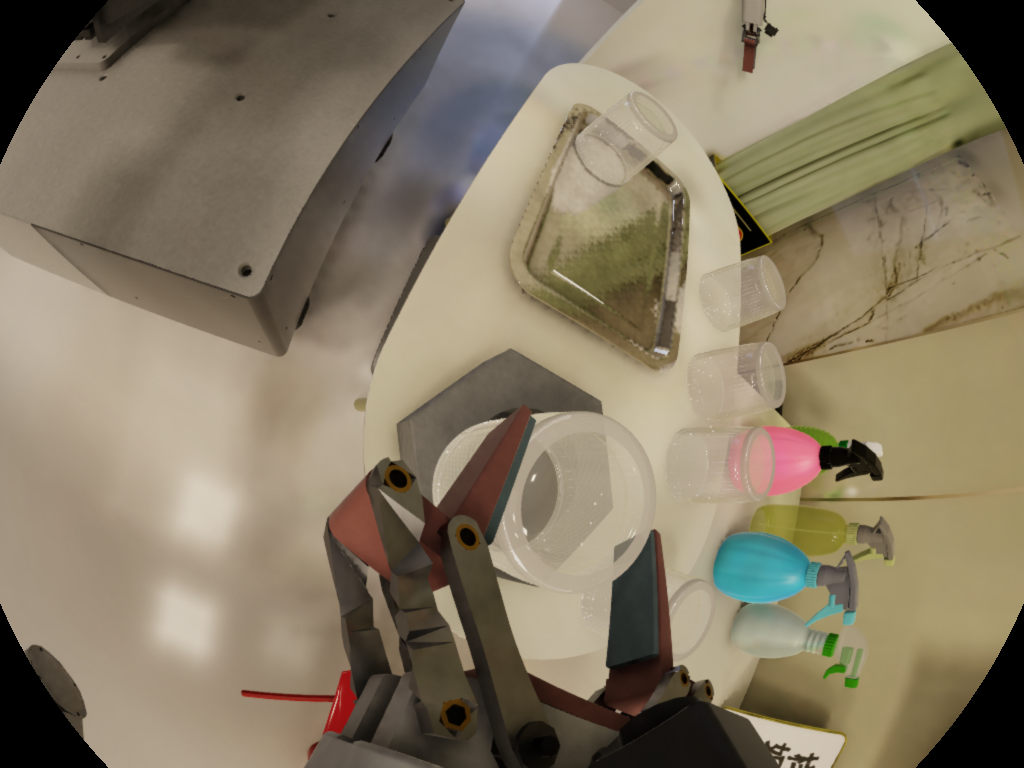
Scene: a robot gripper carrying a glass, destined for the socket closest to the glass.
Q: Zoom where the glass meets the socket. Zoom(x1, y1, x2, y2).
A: zoom(250, 240, 680, 670)
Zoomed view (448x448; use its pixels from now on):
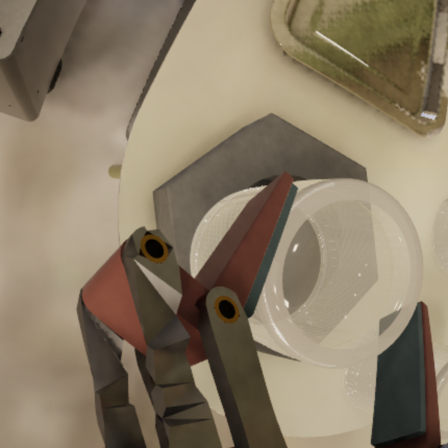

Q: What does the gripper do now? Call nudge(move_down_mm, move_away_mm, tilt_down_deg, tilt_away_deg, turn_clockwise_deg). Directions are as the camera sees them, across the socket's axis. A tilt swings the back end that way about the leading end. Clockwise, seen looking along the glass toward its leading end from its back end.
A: nudge(-13.1, 20.4, 1, 6, 0)
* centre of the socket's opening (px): (287, 242)
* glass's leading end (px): (261, 260)
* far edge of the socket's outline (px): (341, 250)
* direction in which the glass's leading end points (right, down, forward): [-0.37, 0.19, 0.91]
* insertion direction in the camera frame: [-0.45, 0.15, 0.88]
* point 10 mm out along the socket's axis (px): (295, 243)
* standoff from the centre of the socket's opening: 10.6 mm
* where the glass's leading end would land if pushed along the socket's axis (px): (253, 258)
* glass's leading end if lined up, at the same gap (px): (296, 243)
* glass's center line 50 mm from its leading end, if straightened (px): (309, 271)
